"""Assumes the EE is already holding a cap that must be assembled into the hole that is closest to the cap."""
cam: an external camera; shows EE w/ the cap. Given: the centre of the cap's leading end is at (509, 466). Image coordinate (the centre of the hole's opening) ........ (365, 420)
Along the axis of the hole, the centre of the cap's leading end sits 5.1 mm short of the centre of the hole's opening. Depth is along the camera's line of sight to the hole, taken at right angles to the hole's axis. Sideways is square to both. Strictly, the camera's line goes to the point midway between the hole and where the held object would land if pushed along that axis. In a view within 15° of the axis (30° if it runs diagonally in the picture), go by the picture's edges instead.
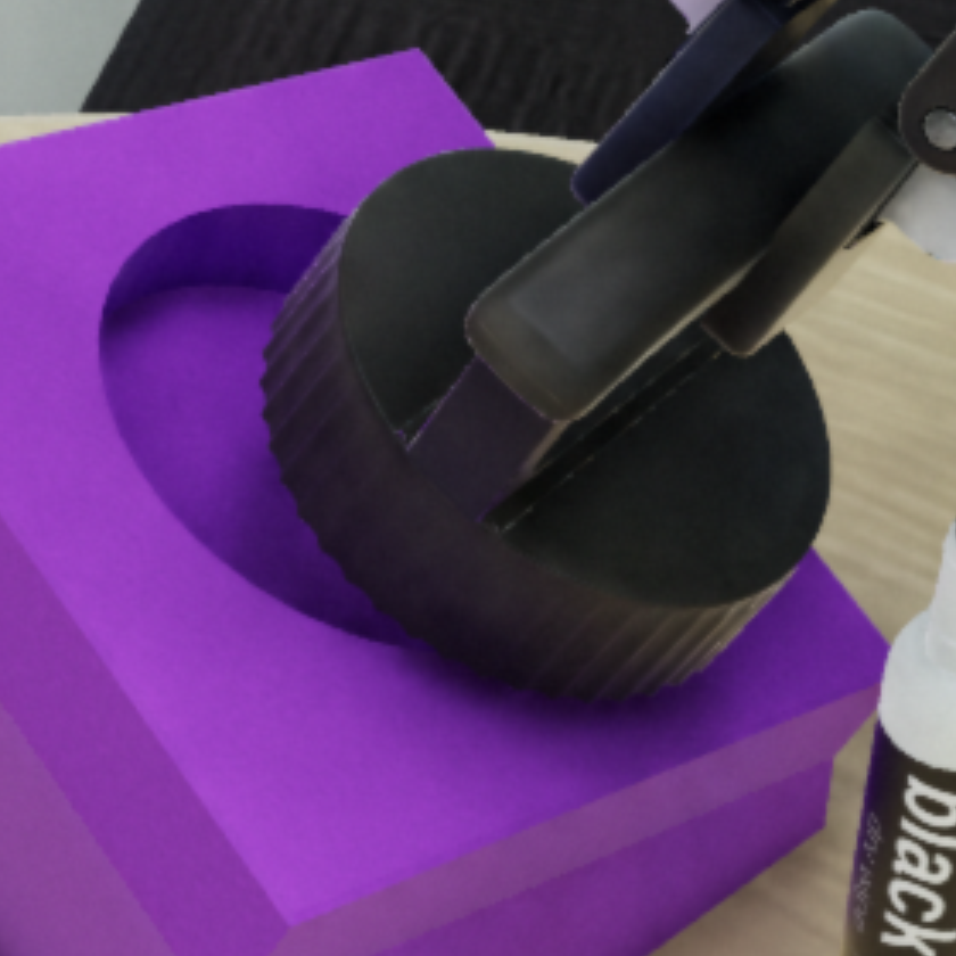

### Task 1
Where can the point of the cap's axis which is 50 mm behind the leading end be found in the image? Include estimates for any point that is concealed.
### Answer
(715, 220)
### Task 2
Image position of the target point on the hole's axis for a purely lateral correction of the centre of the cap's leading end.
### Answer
(382, 394)
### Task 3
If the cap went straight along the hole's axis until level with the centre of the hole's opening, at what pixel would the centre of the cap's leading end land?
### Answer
(490, 492)
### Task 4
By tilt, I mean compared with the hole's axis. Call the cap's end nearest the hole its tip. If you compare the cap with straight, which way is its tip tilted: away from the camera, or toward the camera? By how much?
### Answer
Away from the camera, 2 degrees
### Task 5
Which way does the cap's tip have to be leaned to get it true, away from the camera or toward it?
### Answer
Toward
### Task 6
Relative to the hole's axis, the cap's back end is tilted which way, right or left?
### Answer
Right
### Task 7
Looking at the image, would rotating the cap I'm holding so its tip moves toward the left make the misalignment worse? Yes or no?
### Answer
Yes
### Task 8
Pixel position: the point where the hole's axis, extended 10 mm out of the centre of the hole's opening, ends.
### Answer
(399, 369)
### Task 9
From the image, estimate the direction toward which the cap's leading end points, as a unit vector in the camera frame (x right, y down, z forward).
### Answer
[-0.44, 0.56, 0.70]
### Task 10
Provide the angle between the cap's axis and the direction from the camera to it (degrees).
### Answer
48 degrees
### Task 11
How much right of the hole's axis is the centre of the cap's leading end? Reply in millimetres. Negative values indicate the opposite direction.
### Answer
18
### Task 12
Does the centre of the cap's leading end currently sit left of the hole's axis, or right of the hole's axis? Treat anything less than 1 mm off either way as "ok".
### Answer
Right
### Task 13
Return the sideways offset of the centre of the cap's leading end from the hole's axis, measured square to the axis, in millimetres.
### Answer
18 mm
